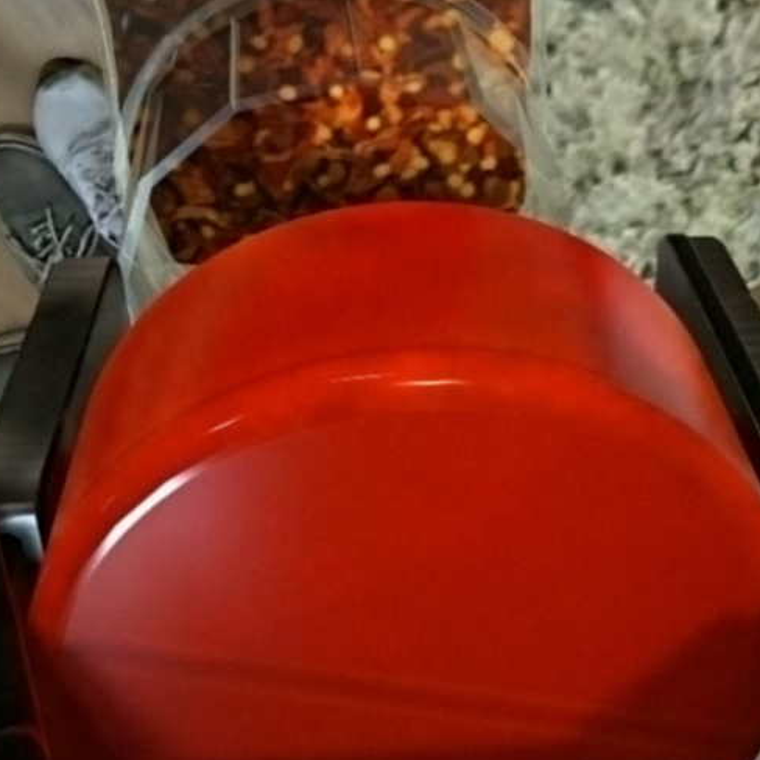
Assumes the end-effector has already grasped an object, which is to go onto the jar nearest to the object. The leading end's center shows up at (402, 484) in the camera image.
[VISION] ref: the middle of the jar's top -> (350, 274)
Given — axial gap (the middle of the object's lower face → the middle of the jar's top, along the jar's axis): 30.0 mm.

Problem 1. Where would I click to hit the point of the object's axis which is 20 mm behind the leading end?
(416, 671)
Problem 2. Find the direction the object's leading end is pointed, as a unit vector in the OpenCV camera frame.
[-0.05, -0.44, 0.90]
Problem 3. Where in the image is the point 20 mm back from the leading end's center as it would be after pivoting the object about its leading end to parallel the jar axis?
(434, 693)
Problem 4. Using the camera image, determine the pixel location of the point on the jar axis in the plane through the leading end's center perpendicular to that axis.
(377, 488)
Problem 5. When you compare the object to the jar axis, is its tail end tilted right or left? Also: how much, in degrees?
Left, 3.0 degrees
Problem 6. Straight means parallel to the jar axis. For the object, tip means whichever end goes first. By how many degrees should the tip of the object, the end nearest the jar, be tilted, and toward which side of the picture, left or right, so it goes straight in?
3.0° to the left
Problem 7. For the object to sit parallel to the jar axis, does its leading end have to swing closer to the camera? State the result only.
Yes
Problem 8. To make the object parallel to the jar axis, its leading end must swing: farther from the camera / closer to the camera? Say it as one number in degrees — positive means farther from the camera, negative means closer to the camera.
-8.2
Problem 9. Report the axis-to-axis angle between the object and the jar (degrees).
8.7 degrees
